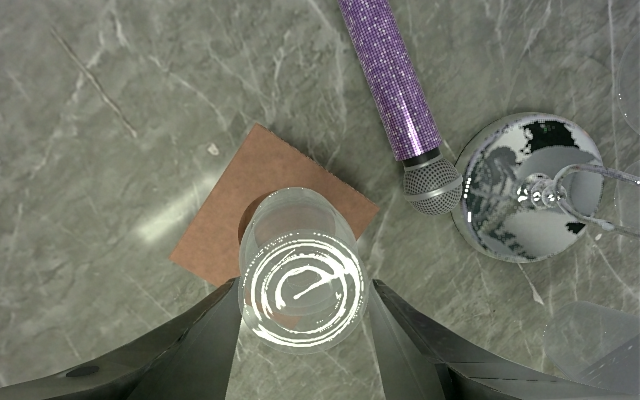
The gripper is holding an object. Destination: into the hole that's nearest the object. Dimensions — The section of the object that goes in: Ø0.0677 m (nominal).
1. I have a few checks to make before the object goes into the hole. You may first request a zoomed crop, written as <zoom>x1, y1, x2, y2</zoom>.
<zoom>210, 140, 460, 390</zoom>
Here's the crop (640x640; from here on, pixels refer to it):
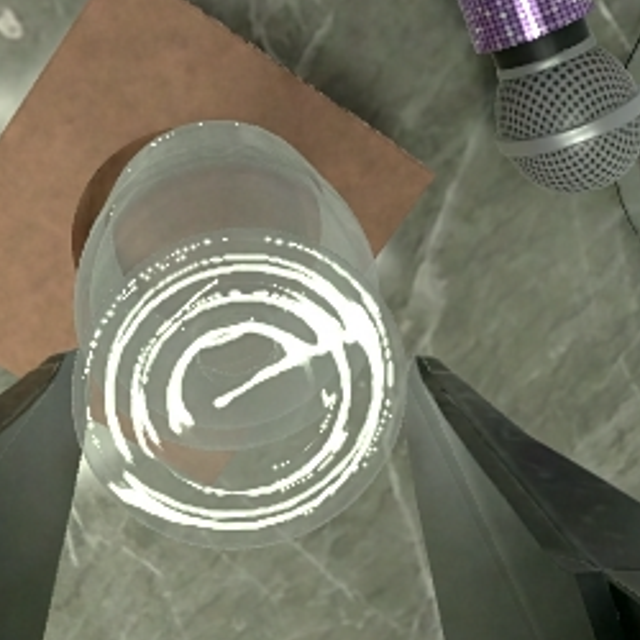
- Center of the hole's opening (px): [191, 243]
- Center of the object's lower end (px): [218, 230]
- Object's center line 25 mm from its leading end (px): [222, 252]
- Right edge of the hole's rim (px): [307, 249]
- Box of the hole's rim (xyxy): [71, 127, 307, 353]
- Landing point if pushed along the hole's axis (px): [218, 229]
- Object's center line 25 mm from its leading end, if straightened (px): [218, 255]
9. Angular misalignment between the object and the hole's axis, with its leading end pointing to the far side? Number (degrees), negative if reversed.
2
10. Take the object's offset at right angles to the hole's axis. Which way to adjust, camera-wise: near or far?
Far.
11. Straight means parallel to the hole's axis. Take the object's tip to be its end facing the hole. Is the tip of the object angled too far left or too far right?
Too far left
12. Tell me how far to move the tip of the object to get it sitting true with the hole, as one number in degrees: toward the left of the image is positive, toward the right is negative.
-2°
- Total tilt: 3 degrees
